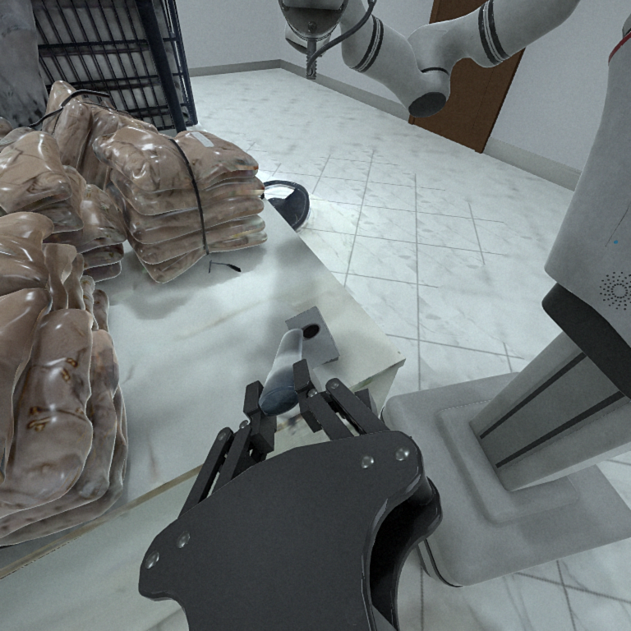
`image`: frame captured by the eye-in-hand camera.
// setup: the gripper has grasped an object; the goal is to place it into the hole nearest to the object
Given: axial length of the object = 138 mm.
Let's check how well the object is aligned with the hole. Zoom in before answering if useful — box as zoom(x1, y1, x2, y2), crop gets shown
zoom(230, 300, 330, 400)
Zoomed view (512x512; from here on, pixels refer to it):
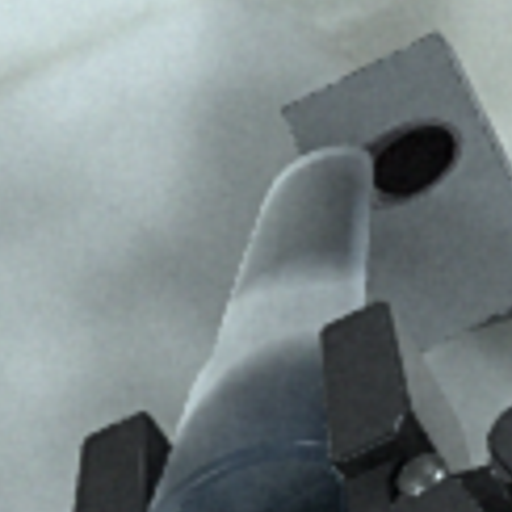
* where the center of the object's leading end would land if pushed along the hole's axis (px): (330, 178)
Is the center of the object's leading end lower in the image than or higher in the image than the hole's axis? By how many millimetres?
lower, 2.8 mm
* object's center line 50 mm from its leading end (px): (303, 259)
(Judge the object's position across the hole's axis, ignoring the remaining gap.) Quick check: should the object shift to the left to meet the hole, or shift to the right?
It should shift to the right.
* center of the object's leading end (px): (320, 181)
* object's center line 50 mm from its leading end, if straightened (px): (270, 192)
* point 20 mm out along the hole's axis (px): (392, 166)
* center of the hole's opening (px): (402, 163)
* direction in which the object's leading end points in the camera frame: [-0.03, -0.16, 0.99]
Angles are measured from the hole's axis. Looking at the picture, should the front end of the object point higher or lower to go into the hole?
lower
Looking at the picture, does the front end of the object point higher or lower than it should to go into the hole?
higher
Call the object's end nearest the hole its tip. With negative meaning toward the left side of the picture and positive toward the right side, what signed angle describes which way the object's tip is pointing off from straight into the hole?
-5°
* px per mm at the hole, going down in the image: 5.4
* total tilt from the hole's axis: 12°
